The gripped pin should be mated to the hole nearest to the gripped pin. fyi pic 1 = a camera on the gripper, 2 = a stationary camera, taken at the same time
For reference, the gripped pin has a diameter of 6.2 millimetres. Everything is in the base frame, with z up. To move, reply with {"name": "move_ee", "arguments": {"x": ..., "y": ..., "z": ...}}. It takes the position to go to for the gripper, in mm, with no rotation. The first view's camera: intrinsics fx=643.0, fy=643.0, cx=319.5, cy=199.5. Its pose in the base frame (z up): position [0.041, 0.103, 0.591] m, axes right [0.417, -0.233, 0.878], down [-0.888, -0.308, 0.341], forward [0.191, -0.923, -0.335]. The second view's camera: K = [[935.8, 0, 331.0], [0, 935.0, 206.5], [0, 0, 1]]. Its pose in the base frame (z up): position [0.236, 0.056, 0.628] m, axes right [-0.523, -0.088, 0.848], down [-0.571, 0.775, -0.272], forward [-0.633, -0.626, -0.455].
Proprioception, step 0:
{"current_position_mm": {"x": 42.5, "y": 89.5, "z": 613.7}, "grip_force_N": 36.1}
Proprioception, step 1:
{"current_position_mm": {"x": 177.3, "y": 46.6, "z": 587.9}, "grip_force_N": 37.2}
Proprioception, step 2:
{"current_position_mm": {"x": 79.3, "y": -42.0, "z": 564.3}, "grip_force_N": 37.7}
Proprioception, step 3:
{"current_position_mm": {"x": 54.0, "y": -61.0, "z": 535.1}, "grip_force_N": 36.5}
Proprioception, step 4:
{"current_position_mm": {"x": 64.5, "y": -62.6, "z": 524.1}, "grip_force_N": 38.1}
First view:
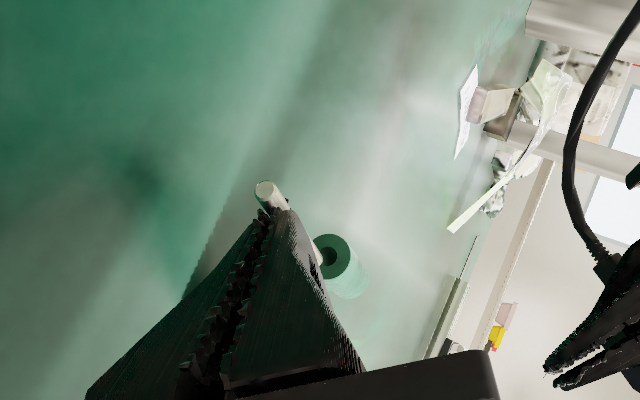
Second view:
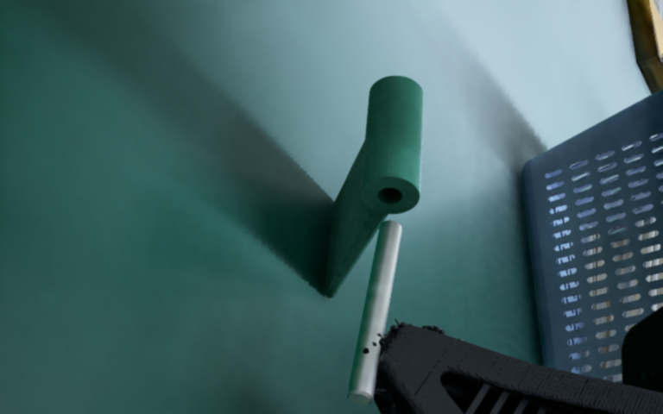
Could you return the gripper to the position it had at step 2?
{"name": "move_ee", "arguments": {"x": 79.3, "y": -42.0, "z": 564.3}}
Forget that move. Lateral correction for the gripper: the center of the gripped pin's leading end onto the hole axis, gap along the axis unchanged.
{"name": "move_ee", "arguments": {"x": 68.3, "y": -62.6, "z": 525.4}}
